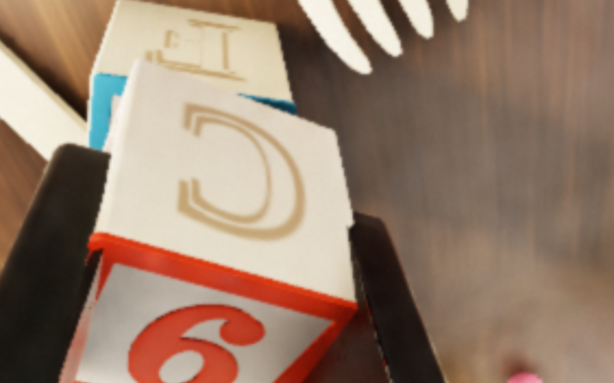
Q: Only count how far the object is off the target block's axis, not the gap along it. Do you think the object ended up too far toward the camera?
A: Yes
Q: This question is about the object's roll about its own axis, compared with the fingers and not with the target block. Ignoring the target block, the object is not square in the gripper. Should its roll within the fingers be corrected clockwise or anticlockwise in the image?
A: Anticlockwise
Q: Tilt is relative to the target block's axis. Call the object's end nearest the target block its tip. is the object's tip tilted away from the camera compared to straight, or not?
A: no
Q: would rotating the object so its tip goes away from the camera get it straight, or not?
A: yes
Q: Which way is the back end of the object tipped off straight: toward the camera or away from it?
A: The back end is tipped away from the camera.
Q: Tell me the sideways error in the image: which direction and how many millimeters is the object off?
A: Right, 2.9 mm
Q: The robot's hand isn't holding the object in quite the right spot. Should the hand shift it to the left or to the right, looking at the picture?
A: It should shift it to the left.
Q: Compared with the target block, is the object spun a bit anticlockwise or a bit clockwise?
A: clockwise
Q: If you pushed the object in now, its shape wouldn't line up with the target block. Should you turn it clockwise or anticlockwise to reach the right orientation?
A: Turn it anticlockwise.
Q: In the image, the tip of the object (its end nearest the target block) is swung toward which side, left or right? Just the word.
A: right
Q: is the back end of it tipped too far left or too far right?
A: left
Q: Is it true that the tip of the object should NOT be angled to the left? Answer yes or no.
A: no
